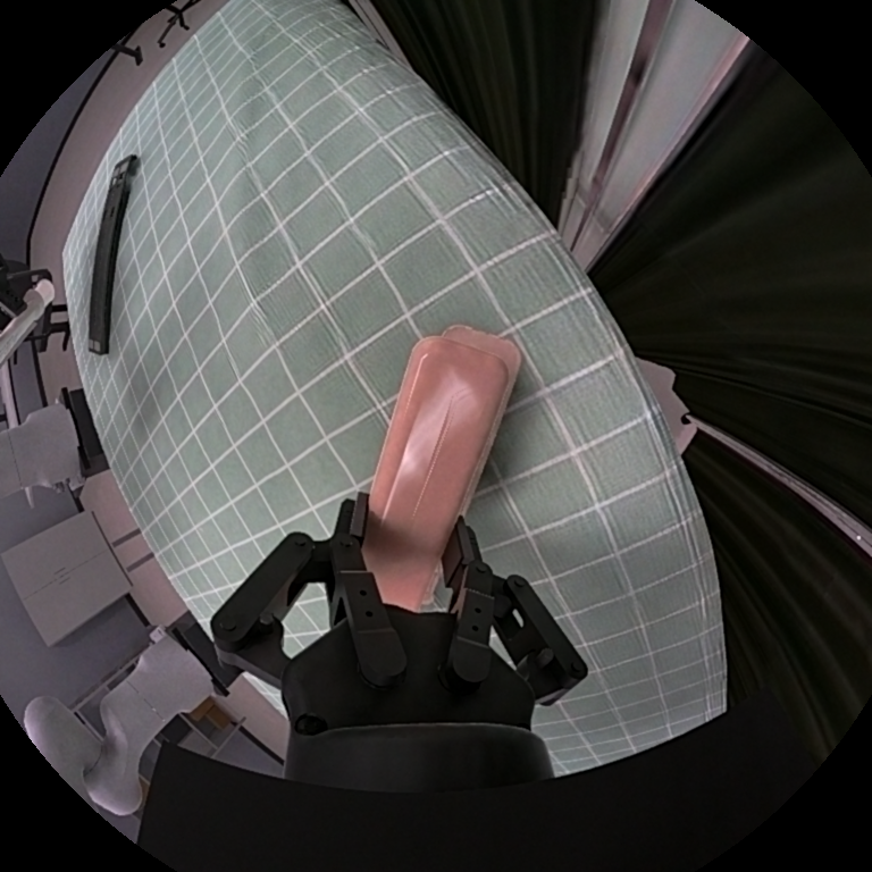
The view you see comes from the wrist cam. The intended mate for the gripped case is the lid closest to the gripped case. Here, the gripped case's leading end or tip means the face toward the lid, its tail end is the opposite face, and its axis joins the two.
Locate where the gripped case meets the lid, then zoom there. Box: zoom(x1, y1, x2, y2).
zoom(210, 240, 670, 700)
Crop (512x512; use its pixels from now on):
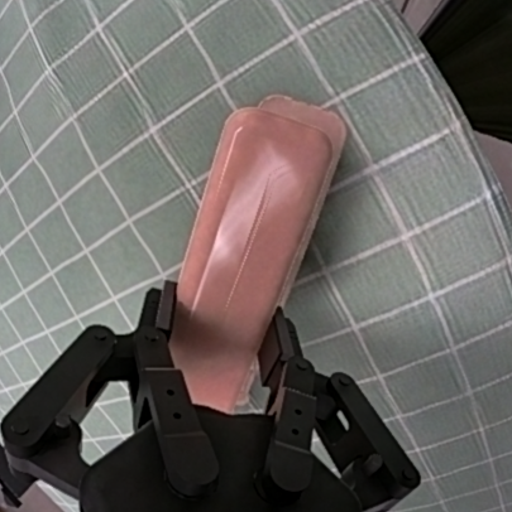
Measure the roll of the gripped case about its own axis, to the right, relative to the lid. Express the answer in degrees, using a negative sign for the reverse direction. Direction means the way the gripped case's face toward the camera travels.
1
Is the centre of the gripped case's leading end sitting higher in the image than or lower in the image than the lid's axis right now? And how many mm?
Lower, 3.8 mm
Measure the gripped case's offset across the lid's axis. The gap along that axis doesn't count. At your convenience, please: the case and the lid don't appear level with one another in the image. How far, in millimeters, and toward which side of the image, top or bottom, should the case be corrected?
Toward the top, 3.8 mm
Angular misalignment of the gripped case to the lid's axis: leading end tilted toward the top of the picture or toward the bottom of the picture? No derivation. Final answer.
Up
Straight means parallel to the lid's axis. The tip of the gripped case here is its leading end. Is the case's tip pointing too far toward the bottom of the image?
No
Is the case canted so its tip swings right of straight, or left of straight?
Left
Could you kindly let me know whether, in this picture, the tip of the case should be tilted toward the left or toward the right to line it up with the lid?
The tip should be tilted toward the right.
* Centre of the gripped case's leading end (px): (217, 309)
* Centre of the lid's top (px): (252, 276)
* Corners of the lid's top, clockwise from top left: (262, 88), (356, 119), (244, 407), (180, 379)
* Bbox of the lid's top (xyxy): [180, 88, 356, 407]
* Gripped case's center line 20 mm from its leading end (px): (219, 332)
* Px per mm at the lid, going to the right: 1.7
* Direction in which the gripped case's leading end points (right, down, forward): [-0.12, -0.31, 0.94]
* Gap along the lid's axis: 34.9 mm
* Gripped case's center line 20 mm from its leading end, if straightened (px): (202, 329)
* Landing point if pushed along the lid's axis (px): (238, 281)
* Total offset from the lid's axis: 8.9 mm
